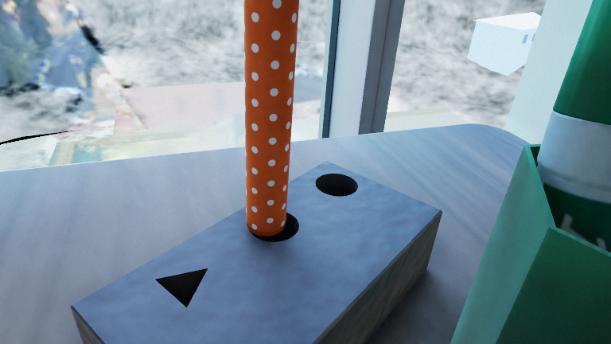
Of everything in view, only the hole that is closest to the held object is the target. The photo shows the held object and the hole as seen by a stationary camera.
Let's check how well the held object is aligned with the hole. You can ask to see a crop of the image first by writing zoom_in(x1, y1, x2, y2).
zoom_in(200, 100, 380, 280)
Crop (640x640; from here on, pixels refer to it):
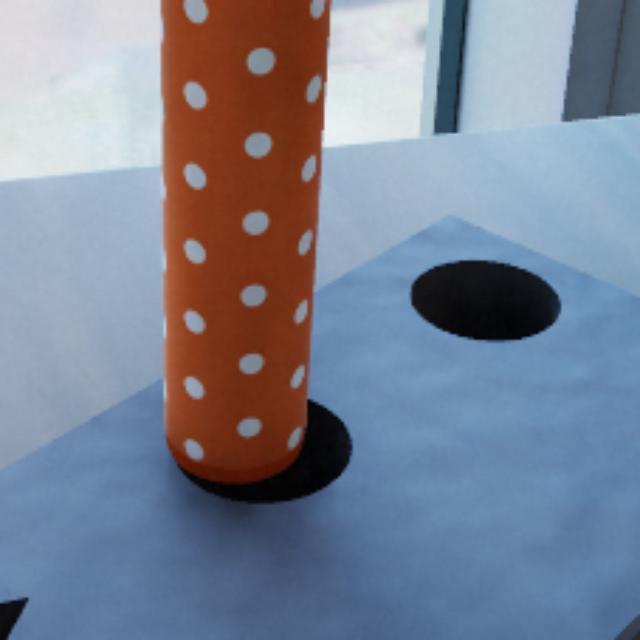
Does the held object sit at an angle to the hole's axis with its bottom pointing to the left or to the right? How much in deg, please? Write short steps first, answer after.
Bottom at [235, 439]
30 mm back along its center line: [241, 184]
If it were straight, that would be at [235, 175]
The difference has a component of 6.0 px to the right
At about 11.13 px/mm, that's 6.0 / 11.13 = 0.5 mm
Its tail end leans asin(0.5 / 30) = 1° that way, so its bottom points to the left
=> left, 1°
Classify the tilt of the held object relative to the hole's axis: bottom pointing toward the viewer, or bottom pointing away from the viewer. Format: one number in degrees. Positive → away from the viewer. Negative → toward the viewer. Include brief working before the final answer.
Bottom at [235, 439]
30 mm back along its center line: [241, 184]
If it were straight, that would be at [235, 175]
The difference has a component of 8.1 px toward the viewer
At about 5.17 px/mm, that's 8.1 / 5.17 = 1.6 mm
Its tail end leans asin(1.6 / 30) = 3° that way, so its bottom points away from the viewer
=> 3
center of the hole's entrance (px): [263, 444]
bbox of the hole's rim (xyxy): [173, 391, 352, 503]
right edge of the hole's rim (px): [352, 444]
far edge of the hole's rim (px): [262, 391]
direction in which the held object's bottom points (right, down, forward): [-0.07, 0.83, 0.55]
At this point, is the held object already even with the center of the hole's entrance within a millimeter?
yes
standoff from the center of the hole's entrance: 1.0 mm
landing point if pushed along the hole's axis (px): [235, 447]
